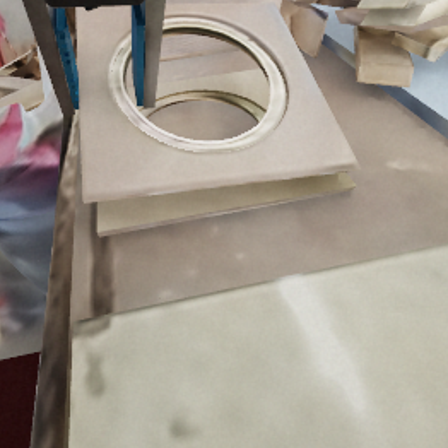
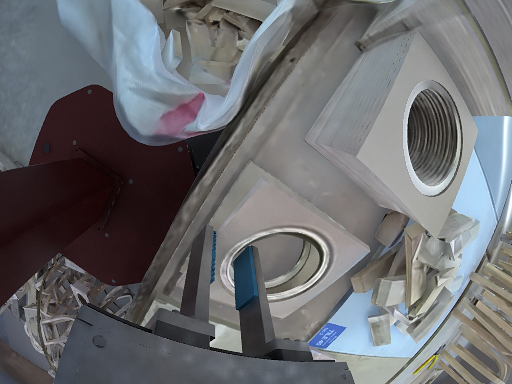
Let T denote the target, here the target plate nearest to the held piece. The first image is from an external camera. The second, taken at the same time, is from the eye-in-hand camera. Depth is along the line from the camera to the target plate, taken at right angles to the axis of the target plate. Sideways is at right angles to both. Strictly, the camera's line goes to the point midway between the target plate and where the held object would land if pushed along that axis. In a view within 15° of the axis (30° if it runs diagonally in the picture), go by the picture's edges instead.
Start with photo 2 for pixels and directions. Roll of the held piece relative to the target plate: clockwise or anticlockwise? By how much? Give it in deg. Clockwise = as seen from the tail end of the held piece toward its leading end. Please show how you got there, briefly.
Across its leading end, its midline runs from (234,302) to (328,218)
Matched to the target plate, that would run from (234,302) to (328,218)
So it's rolled about 0°
Final answer: 0 degrees

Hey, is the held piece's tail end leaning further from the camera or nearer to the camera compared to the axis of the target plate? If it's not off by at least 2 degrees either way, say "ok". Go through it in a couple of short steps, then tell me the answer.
Leading end at (275,268)
10 mm back along its center line: (277,277)
If it were straight, that would be at (278,274)
The difference has a component of 2.3 px further from the camera
At about 0.97 px/mm, that's 2.3 / 0.97 = 2.4 mm
Its tail end leans asin(2.4 / 10) = 14° that way, so its leading end points nearer to the camera
Final answer: Further
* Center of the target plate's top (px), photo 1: (199,129)
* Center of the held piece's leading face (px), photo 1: (198,83)
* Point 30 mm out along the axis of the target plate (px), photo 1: (199,84)
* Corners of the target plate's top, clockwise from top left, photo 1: (95,92), (260,68), (358,186), (95,233)
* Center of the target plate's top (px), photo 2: (267,251)
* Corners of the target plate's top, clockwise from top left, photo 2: (250,160), (346,228), (278,315), (178,271)
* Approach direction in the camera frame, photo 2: [-0.19, -0.20, 0.96]
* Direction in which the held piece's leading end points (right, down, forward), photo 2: [-0.10, -0.50, 0.86]
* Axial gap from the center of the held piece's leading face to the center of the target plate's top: 31.5 mm
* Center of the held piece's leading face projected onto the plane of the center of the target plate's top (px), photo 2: (266,252)
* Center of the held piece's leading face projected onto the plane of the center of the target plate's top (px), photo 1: (199,130)

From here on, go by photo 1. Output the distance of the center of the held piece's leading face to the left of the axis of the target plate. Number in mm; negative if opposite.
+0.2

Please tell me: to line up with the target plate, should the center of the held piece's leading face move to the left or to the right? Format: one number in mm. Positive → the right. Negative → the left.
+0.2
